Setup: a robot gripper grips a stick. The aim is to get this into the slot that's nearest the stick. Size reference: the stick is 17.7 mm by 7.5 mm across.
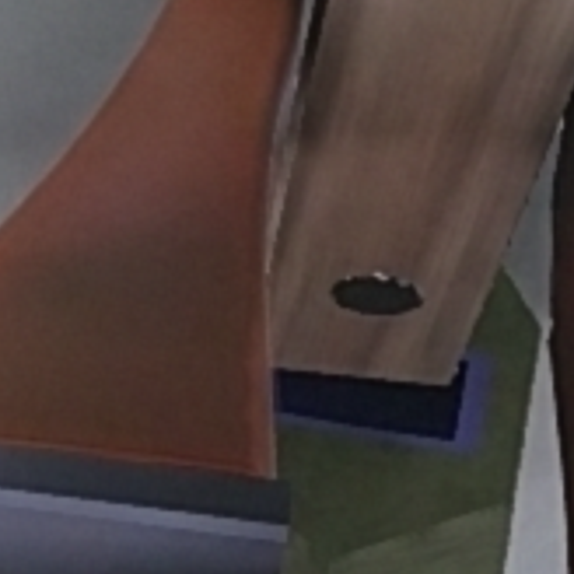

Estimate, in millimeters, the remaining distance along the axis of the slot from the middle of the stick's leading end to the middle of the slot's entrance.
20 mm
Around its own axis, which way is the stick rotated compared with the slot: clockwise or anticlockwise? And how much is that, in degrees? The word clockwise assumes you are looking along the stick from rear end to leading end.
anticlockwise, 6°
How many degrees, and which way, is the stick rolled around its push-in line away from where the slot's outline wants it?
6° counterclockwise.
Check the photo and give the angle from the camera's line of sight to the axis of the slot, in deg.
23°
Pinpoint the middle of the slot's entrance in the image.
[363, 385]
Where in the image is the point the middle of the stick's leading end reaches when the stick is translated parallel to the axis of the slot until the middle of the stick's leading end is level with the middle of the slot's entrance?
[351, 425]
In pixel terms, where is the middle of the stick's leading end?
[350, 338]
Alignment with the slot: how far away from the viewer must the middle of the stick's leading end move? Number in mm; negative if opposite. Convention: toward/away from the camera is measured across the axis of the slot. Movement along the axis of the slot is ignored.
4
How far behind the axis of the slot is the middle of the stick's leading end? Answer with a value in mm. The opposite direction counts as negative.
-4
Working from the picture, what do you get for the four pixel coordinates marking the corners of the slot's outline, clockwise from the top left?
[274, 329], [468, 360], [454, 442], [257, 409]
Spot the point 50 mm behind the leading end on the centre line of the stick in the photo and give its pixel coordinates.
[436, 60]
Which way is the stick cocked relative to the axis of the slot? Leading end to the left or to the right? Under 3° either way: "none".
left
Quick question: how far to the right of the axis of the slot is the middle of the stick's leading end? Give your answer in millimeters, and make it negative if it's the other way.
-1
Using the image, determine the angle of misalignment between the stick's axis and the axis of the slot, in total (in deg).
7°
